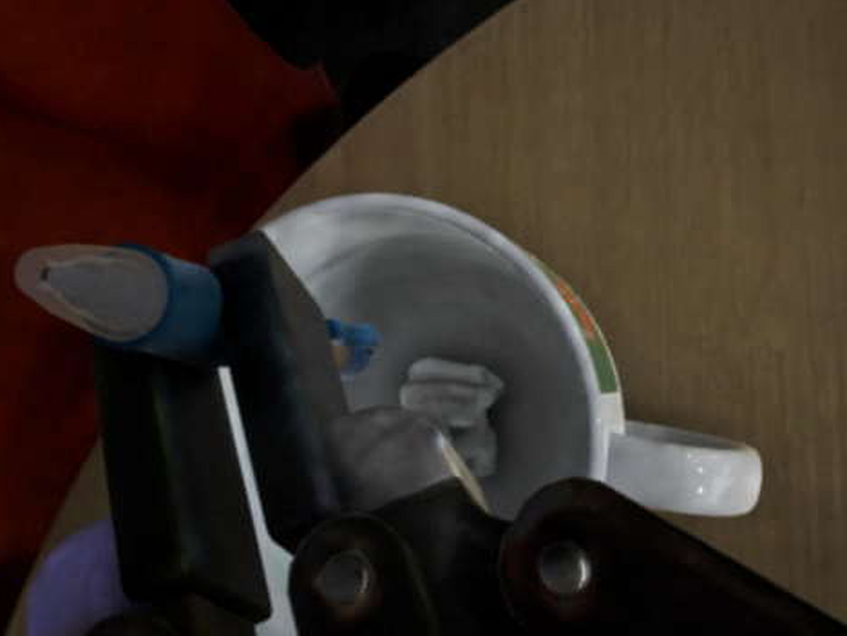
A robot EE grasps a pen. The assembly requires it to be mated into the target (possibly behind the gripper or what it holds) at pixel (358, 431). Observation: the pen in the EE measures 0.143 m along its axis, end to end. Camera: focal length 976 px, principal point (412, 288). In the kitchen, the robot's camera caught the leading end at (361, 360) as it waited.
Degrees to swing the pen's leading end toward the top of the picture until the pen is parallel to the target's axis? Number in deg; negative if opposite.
1

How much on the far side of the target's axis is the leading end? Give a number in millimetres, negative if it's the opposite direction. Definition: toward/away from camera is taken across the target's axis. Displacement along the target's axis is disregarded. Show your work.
Leading end at (361, 360), target at (358, 431)
Gap along the axis ≈ 23.0 mm
Pushed straight in, it lands at (396, 362)
Its miss has a component of 40.0 px nearer to the camera
Scale that way ≈ 3.8 px/mm
Offset = 40.0 / 3.8 = 10.5 mm
Final answer: -10.5

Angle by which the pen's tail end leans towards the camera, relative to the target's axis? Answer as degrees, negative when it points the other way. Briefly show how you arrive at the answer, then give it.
Leading end at (361, 360)
50 mm back along its center line: (308, 347)
If it were straight, that would be at (257, 354)
The difference has a component of 49.5 px nearer to the camera
At about 5.21 px/mm, that's 49.5 / 5.21 = 9.5 mm
Its tail end leans asin(9.5 / 50) = 11° that way, so its leading end points further from the camera
Final answer: 11
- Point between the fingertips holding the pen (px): (207, 306)
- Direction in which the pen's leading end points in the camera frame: [0.13, 0.12, 0.98]
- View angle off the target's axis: 22°
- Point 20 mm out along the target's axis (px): (326, 435)
